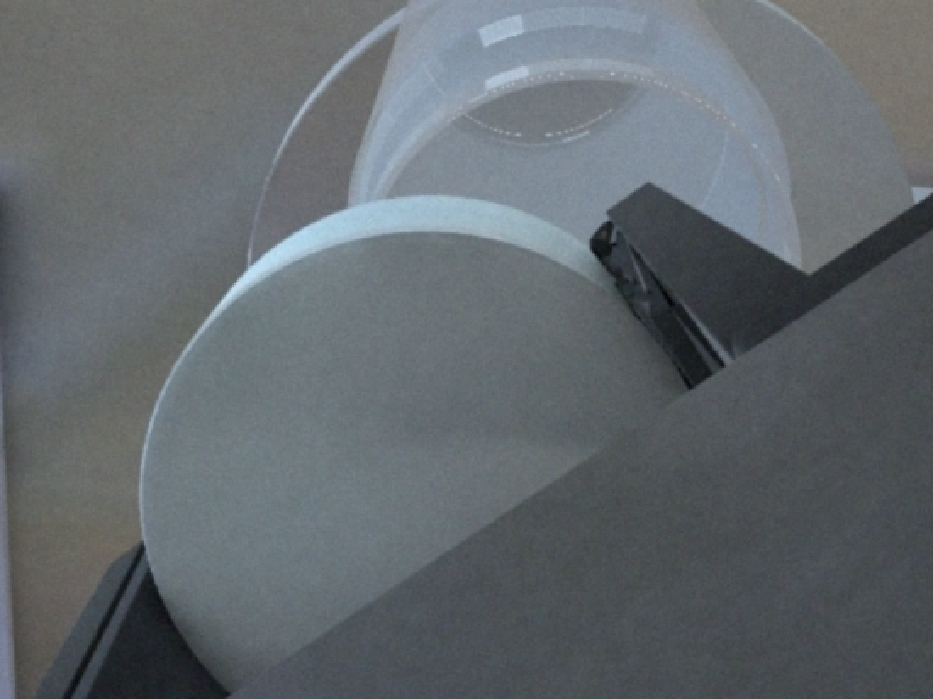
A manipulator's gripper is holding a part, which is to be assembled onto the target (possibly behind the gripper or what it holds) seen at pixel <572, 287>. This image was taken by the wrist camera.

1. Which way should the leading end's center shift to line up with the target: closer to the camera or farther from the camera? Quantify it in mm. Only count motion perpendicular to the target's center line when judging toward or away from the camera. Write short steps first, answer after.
Leading end at (428, 449), target at (572, 287)
Gap along the axis ≈ 24.3 mm
Pushed straight on, it lands at (432, 367)
Its miss has a component of 71.6 px farther from the camera
Scale that way ≈ 6.04 px/mm
Offset = 71.6 / 6.04 = 11.9 mm
Final answer: 11.9 mm closer
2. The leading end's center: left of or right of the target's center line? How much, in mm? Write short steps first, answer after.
Leading end at (428, 449), target at (572, 287)
Gap along the axis ≈ 24.3 mm
Pushed straight on, it lands at (432, 367)
Its miss has a component of 144.3 px left
Scale that way ≈ 6.75 px/mm
Offset = 144.3 / 6.75 = 21.4 mm
Final answer: 21.4 mm left
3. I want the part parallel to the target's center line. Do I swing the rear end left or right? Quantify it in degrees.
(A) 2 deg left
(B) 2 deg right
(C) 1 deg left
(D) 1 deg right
A
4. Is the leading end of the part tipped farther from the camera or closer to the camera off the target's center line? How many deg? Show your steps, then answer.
If it were straight, the part would be seen about 31° from end-on
It's seen about 18° from end-on
Its rear end leans 31 - 18 = 13° closer to the camera, so its leading end points farther from the camera
Final answer: 13 deg farther
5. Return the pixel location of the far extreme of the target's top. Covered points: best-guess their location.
(576, 476)
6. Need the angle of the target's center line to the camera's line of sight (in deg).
24
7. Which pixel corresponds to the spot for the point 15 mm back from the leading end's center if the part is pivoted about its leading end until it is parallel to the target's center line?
(425, 509)
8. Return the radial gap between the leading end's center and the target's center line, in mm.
24.4
